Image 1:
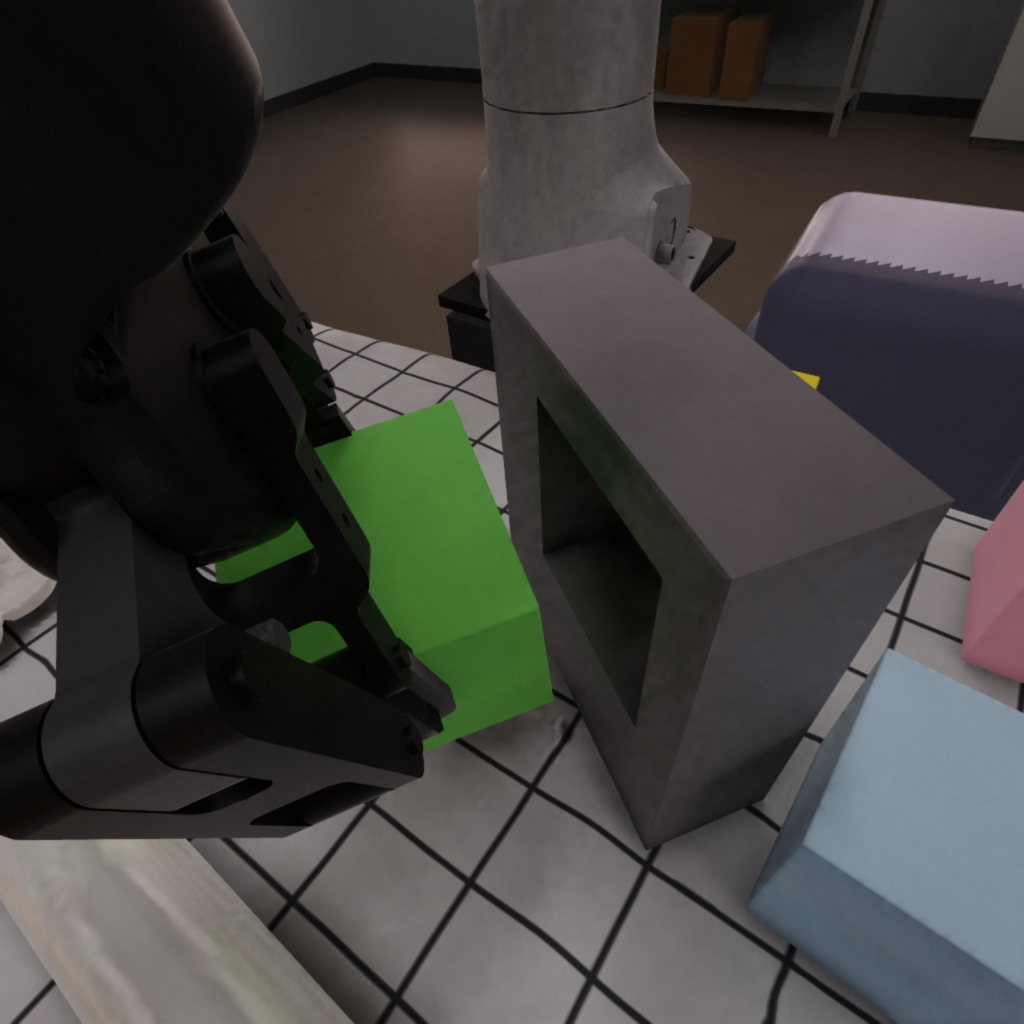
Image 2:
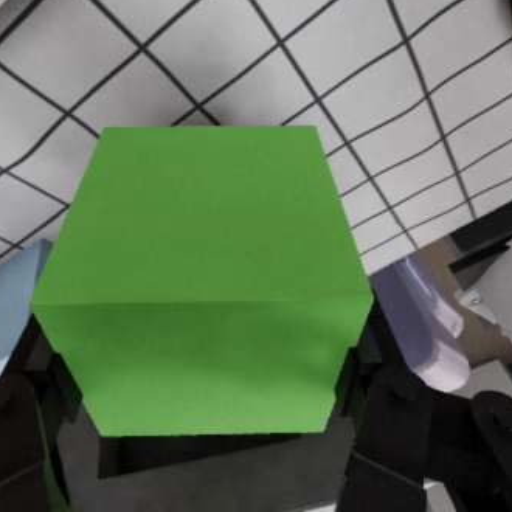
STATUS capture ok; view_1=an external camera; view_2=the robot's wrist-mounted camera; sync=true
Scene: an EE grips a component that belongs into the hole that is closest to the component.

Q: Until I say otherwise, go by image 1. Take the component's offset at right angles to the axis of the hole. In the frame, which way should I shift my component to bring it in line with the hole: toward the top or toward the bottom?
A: bottom
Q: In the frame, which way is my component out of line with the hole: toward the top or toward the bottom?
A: top
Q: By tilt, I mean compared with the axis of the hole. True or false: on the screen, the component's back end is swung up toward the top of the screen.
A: False
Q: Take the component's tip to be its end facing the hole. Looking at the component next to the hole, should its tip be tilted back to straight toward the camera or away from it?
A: Its tip should be tilted back away from the camera.
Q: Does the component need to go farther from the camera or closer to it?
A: Closer to the camera, by 5 mm.
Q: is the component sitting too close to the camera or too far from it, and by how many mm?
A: too far from the camera, 5 mm
